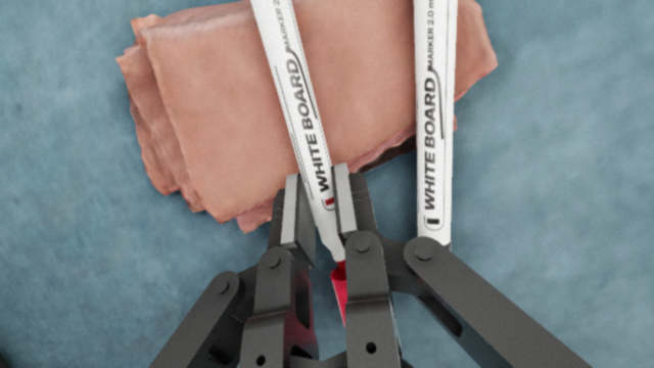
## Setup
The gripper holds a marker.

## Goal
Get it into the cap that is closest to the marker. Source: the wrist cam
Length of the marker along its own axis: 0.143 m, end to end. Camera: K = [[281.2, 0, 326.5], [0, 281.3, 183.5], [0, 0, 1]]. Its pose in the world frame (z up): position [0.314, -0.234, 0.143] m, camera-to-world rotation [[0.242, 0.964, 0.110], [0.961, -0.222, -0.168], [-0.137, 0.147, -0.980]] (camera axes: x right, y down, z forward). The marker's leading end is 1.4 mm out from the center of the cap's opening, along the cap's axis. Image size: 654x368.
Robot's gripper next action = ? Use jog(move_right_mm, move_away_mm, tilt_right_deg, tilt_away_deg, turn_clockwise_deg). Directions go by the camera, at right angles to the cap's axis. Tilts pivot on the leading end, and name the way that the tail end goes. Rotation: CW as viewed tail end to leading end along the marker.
jog(0.3, -1.9, -1, 1, 0)
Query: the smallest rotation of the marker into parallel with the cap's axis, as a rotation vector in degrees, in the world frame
[0, -1, 1]
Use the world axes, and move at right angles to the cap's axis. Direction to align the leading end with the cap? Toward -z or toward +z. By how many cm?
0.17 cm +z
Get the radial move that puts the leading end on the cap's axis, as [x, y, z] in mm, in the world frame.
[0.3, 0.7, 1.7]
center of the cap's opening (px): (344, 272)
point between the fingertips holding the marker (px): (322, 193)
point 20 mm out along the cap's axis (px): (334, 236)
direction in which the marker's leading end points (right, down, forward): [0.24, 0.93, 0.28]
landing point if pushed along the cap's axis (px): (343, 270)
